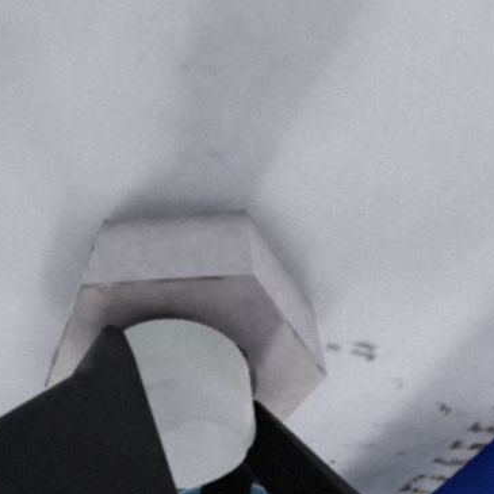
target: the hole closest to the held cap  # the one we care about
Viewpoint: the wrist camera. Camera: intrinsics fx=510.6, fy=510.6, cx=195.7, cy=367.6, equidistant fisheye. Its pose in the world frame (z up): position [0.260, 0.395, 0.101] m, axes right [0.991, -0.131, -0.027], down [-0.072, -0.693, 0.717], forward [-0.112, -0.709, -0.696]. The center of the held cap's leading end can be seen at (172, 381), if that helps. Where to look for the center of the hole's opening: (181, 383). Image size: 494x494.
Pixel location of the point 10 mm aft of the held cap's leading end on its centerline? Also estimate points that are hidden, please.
(169, 417)
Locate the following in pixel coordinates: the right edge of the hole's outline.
(256, 389)
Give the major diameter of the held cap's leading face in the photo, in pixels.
153
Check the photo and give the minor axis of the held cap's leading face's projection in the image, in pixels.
113
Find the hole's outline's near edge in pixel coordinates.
(186, 326)
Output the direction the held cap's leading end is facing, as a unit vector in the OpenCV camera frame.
[0.01, -0.65, 0.76]
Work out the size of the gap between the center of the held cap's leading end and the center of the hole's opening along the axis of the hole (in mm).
4.8
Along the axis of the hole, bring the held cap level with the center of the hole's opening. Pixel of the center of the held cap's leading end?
(173, 365)
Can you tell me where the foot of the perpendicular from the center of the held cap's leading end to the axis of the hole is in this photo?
(180, 400)
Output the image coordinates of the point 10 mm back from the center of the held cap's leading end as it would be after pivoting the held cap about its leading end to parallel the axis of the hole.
(169, 420)
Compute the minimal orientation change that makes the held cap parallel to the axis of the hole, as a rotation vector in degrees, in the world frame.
[5, -1, 0]
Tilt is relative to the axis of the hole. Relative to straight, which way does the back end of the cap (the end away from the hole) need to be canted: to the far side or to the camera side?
Far side
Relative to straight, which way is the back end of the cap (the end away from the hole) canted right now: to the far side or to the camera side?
Camera side
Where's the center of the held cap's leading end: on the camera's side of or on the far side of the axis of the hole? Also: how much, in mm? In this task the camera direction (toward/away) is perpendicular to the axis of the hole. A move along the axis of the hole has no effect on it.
5.7 mm to the camera's side
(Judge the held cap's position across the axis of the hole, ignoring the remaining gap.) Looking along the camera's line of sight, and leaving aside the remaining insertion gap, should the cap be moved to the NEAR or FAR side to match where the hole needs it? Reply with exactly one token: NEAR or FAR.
FAR
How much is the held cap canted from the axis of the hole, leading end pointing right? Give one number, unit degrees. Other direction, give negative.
0
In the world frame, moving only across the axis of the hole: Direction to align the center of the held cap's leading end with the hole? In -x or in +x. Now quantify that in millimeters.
0.8 mm +x
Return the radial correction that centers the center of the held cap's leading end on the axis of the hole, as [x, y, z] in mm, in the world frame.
[0.8, -5.9, 0.0]
